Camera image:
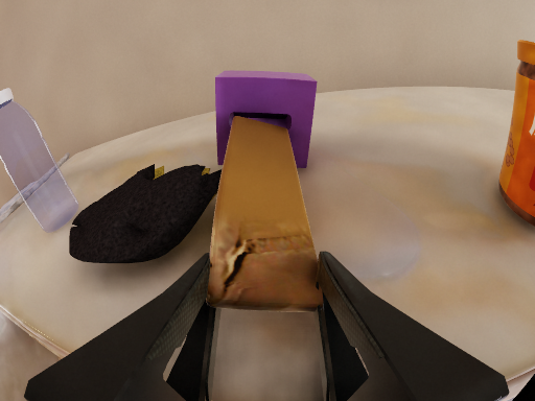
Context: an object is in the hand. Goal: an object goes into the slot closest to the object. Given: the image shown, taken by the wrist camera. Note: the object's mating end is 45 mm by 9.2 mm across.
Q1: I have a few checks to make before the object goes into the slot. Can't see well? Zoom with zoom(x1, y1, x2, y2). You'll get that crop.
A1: zoom(170, 60, 380, 270)
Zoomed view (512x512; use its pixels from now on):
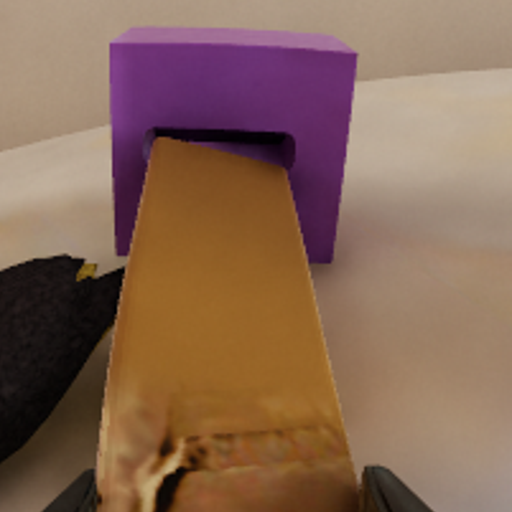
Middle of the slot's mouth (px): (219, 149)
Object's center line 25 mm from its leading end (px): (220, 195)
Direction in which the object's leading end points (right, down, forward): [-0.04, -0.67, 0.74]
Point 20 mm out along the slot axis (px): (218, 169)

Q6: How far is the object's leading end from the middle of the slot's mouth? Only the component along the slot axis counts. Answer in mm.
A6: Can't tell exactly from this far: roughly 0 to 10 mm. A closer look would settle it.
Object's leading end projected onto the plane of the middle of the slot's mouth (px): (219, 157)

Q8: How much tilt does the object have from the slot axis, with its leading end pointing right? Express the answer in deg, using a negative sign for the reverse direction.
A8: -2

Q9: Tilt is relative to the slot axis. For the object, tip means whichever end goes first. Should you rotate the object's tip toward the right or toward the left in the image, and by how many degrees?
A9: Toward the right, 2°

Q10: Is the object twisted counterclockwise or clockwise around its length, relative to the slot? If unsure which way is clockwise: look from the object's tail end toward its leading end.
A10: Clockwise

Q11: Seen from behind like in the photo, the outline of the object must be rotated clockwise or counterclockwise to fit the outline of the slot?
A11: counterclockwise

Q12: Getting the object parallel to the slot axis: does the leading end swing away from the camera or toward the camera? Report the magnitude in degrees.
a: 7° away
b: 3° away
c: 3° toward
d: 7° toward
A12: a

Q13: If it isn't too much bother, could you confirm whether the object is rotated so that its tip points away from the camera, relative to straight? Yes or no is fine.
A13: No

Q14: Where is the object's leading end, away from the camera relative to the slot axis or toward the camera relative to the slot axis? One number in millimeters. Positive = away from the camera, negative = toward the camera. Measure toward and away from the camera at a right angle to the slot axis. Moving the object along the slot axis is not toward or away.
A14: 2.9

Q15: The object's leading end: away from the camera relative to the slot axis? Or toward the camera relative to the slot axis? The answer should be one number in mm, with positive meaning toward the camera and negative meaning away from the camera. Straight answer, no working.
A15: -2.9
